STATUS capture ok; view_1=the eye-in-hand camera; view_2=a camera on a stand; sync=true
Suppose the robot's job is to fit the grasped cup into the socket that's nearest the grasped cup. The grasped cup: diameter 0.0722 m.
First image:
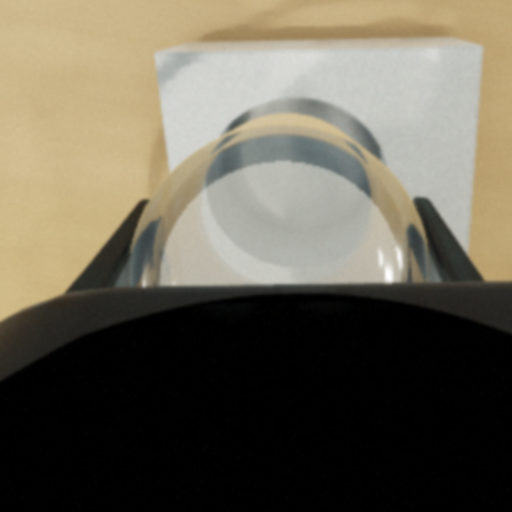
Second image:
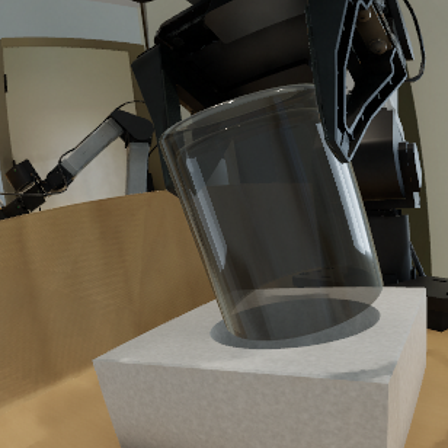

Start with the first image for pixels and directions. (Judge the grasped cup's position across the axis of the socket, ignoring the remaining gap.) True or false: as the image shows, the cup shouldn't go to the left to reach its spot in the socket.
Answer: True
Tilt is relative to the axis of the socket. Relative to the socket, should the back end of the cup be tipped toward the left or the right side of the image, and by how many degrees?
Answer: Toward the left side, 2 degrees
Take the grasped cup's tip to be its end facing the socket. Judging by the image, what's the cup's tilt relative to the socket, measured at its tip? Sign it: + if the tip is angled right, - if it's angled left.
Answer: -2°
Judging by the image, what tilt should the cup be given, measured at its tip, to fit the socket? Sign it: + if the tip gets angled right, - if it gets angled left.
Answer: 2°
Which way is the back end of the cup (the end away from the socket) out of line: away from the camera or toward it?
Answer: Toward it
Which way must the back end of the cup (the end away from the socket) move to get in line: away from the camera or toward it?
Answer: Away from the camera
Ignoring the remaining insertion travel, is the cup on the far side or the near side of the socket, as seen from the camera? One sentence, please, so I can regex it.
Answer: It is on the far side.
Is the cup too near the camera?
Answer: No
